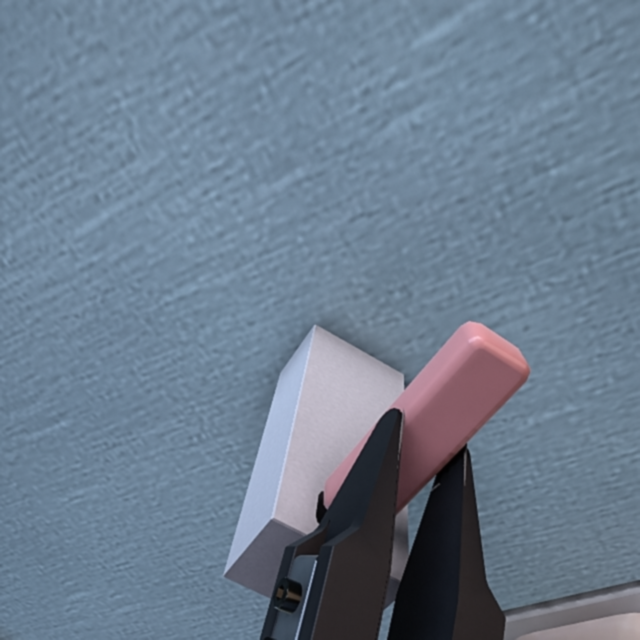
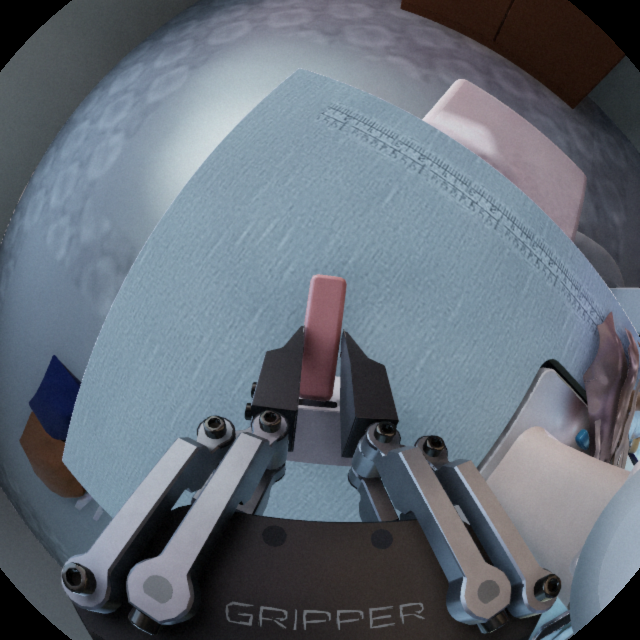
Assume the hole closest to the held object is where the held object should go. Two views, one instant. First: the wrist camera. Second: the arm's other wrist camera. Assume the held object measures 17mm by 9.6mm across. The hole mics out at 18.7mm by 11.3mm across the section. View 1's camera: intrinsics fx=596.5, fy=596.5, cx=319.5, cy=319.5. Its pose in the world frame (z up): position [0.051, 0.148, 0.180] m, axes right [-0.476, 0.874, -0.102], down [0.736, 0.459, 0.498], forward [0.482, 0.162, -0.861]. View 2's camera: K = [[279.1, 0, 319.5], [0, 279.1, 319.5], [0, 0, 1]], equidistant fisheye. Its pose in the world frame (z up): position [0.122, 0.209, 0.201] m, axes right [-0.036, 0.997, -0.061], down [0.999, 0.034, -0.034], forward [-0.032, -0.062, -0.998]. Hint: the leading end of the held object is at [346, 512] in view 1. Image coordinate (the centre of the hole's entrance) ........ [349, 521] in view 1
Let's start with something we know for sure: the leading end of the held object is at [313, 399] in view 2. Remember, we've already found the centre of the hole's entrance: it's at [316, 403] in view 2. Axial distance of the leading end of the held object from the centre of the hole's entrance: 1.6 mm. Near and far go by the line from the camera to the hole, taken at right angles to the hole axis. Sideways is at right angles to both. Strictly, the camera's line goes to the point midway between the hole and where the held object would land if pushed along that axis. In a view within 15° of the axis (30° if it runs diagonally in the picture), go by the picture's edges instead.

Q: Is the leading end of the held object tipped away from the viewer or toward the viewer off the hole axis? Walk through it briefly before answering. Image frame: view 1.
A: If it were straight, the held object would be seen about 49° from end-on
It's seen about 57° from end-on
Its rear end leans 57 - 49 = 8° away from the viewer, so its leading end points toward the viewer
=> toward
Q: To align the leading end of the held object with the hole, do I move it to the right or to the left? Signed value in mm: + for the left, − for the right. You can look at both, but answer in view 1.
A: -1.9
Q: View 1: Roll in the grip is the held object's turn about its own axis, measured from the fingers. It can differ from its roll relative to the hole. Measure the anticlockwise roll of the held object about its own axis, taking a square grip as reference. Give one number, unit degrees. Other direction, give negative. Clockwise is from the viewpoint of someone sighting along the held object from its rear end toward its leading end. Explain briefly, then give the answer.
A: Across its leading end, its midline runs from [320, 498] to [372, 525]
Square in the fingers, that would run from [320, 500] to [371, 523]
So it's rolled about 5° clockwise
=> -5
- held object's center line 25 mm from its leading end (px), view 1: [409, 444]
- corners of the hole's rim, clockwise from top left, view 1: [319, 487], [381, 519], [380, 556], [314, 523]
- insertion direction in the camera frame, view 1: [-0.51, 0.72, 0.48]
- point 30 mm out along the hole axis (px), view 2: [321, 337]
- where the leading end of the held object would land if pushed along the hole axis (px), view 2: [312, 402]
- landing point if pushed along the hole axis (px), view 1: [343, 516]
